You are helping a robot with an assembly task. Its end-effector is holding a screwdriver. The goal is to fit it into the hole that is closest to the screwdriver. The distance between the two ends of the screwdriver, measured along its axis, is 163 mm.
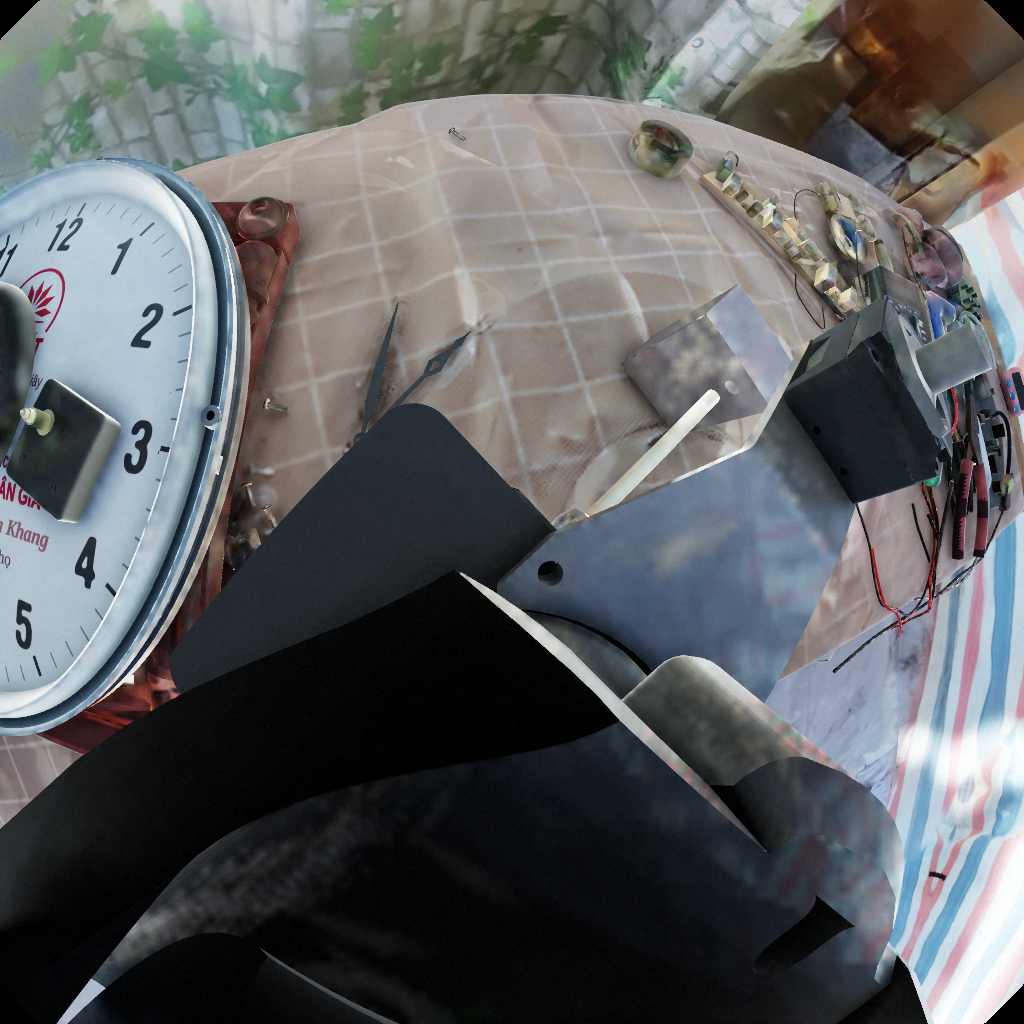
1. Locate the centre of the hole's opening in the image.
[731, 387]

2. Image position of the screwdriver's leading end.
[713, 395]

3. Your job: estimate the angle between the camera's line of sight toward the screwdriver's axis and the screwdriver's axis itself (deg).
51°

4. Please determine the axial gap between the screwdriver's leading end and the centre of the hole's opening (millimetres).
10.8 mm

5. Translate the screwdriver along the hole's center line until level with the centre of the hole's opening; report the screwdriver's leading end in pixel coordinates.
[725, 381]

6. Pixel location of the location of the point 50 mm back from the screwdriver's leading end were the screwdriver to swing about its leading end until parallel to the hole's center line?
[644, 469]
